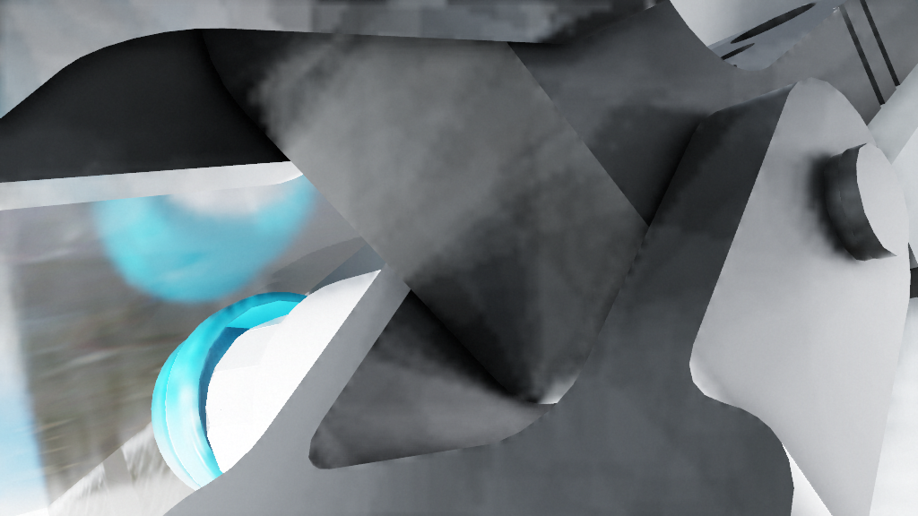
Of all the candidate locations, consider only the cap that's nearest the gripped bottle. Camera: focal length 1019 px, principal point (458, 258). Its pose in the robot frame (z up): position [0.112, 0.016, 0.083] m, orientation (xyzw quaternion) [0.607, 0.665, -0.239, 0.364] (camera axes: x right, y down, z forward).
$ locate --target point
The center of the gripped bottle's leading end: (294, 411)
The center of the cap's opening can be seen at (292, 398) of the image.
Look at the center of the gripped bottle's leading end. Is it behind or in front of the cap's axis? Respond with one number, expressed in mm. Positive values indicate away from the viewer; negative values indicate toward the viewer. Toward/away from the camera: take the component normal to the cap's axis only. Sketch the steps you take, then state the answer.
Leading end at (294, 411), cap at (292, 398)
Gap along the axis ≈ 2.5 mm
Pushed straight in, it lands at (288, 412)
Its miss has a component of 7.1 px toward the viewer
Scale that way ≈ 5.1 px/mm
Offset = 7.1 / 5.1 = 1.4 mm
Final answer: -1.4
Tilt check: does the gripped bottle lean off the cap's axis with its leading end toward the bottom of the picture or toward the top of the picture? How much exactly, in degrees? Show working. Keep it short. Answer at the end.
Leading end at (294, 411)
10 mm back along its center line: (322, 409)
If it were straight, that would be at (322, 405)
The difference has a component of 3.5 px toward the bottom of the picture
At about 6.02 px/mm, that's 3.5 / 6.02 = 0.6 mm
Its tail end leans asin(0.6 / 10) = 3° that way, so its leading end points toward the top of the picture
Final answer: Up, 3°
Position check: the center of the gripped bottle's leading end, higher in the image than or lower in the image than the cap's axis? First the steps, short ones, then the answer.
Leading end at (294, 411), cap at (292, 398)
Gap along the axis ≈ 2.5 mm
Pushed straight in, it lands at (288, 412)
Its miss has a component of 13.0 px toward the bottom of the picture
Scale that way ≈ 5.67 px/mm
Offset = 13.0 / 5.67 = 2.3 mm
Final answer: Lower
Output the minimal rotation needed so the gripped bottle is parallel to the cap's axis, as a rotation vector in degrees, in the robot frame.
[0, 0, 3]
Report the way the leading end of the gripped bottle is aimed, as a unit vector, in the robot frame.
[0.30, -0.95, -0.01]
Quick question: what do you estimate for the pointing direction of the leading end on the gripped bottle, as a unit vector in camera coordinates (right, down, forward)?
[-0.60, 0.15, 0.79]
